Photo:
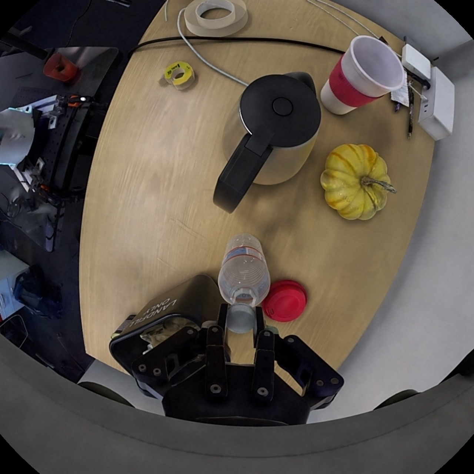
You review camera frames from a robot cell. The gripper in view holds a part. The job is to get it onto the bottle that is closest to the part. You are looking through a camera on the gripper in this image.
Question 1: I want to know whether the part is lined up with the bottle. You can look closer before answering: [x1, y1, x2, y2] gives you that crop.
[210, 260, 310, 360]
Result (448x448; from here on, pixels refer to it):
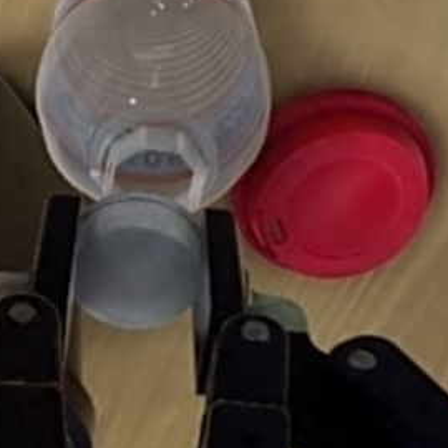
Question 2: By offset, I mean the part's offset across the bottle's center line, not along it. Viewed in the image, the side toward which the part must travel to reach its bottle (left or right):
Right
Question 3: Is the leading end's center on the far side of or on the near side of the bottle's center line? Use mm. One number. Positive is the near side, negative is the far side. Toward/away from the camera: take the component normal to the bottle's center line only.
-5.5
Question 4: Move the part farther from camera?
No
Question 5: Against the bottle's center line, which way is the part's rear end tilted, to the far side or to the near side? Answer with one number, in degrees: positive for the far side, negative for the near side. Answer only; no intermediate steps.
+1
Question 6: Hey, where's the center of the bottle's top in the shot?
(153, 187)
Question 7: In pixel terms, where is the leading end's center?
(136, 246)
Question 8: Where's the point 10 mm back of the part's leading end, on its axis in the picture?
(135, 274)
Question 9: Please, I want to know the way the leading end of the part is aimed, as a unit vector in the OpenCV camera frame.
[0.04, -0.25, 0.97]
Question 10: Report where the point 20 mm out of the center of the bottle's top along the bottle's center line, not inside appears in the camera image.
(153, 235)
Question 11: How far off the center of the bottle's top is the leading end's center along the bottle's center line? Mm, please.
16.4 mm
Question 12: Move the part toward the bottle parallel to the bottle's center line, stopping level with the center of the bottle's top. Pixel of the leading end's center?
(138, 207)
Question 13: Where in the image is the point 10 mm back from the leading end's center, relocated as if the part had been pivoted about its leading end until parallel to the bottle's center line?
(136, 273)
